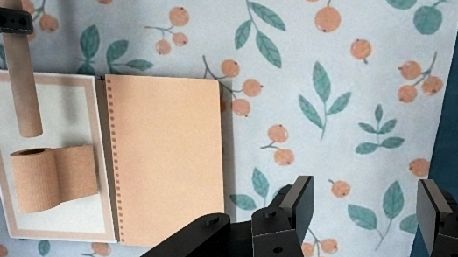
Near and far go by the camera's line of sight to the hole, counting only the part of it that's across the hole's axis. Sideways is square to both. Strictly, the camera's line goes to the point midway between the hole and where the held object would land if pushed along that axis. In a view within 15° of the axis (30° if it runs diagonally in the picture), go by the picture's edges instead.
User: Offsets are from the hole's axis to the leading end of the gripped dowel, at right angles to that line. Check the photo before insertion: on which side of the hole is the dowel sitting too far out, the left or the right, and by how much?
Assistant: The right, 1.5 mm
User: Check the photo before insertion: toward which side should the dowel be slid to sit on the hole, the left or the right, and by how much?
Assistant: The left, 1.5 mm
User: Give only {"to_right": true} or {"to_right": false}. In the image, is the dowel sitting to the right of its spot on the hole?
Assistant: {"to_right": true}
